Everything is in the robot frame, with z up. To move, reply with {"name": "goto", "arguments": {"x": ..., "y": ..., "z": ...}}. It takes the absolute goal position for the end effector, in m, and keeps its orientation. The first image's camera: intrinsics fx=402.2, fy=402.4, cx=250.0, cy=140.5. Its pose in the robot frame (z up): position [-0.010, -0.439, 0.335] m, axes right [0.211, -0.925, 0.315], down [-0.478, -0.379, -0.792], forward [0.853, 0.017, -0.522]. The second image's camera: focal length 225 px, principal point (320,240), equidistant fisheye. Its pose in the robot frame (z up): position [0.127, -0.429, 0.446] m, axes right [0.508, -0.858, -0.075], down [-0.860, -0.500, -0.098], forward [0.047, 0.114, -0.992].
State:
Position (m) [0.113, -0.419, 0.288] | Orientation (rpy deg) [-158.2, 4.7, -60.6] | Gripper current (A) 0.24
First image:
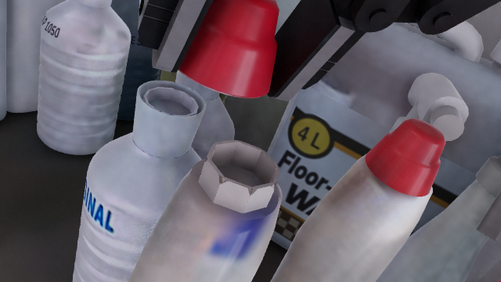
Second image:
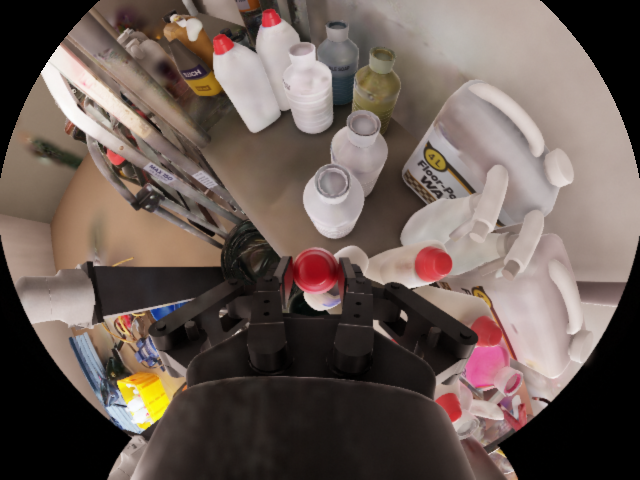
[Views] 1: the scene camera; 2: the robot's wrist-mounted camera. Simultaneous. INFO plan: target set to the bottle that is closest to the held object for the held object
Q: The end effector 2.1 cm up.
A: {"name": "goto", "arguments": {"x": 0.113, "y": -0.419, "z": 0.309}}
